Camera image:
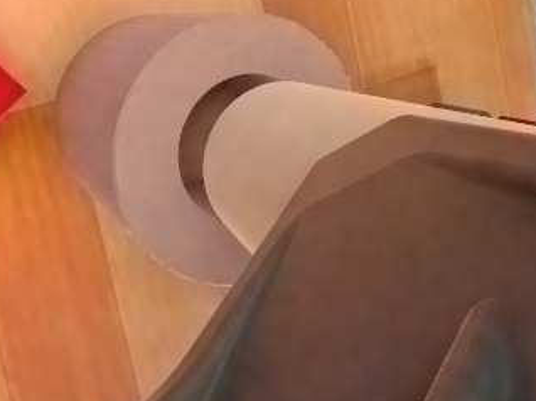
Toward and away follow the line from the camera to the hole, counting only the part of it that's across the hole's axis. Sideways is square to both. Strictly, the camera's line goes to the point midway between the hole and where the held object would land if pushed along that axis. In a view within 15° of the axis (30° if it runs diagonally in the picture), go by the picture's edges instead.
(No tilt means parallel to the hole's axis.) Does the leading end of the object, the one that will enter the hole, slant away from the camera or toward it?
away
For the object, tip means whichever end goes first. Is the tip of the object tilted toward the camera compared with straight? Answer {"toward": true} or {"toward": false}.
{"toward": false}
